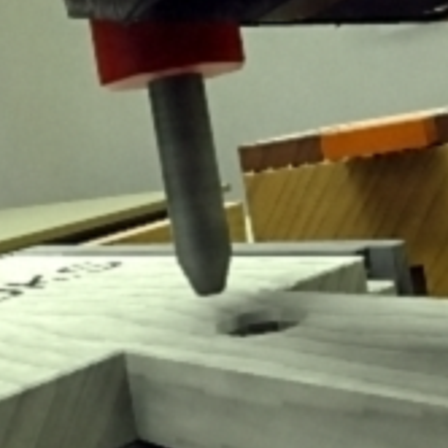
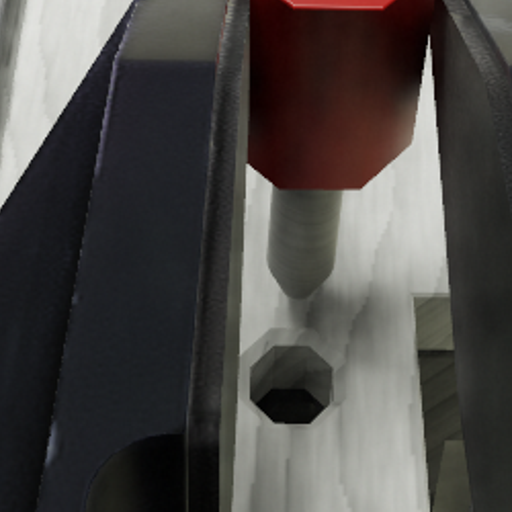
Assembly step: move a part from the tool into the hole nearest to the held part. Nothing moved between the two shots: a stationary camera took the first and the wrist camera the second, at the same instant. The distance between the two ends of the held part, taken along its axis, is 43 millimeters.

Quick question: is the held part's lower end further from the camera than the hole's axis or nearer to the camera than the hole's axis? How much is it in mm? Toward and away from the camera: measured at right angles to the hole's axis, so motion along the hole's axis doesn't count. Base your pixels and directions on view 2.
7.3 mm further
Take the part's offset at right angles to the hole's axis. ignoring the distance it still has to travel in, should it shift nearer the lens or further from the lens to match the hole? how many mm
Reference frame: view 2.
nearer the lens, 7.3 mm
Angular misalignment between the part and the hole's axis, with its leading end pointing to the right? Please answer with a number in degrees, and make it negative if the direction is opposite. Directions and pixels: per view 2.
-1
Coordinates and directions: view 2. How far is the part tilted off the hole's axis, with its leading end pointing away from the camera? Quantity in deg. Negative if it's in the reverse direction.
-1
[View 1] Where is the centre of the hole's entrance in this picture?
(261, 321)
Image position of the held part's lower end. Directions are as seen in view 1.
(210, 294)
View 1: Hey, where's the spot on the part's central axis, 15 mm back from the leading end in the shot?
(187, 152)
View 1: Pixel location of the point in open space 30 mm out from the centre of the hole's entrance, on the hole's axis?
(209, 16)
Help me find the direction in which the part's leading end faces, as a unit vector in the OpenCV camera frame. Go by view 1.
[0.17, 0.99, -0.02]
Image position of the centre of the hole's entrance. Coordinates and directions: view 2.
(292, 377)
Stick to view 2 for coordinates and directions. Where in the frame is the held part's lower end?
(298, 285)
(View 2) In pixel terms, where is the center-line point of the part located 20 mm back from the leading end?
(312, 138)
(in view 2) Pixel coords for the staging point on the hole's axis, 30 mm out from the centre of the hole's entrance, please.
(307, 156)
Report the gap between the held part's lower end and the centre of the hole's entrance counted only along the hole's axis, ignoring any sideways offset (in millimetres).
2.3
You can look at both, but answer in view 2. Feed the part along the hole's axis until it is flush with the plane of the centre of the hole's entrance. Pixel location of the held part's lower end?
(296, 300)
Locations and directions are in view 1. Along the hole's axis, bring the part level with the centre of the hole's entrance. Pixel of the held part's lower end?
(214, 315)
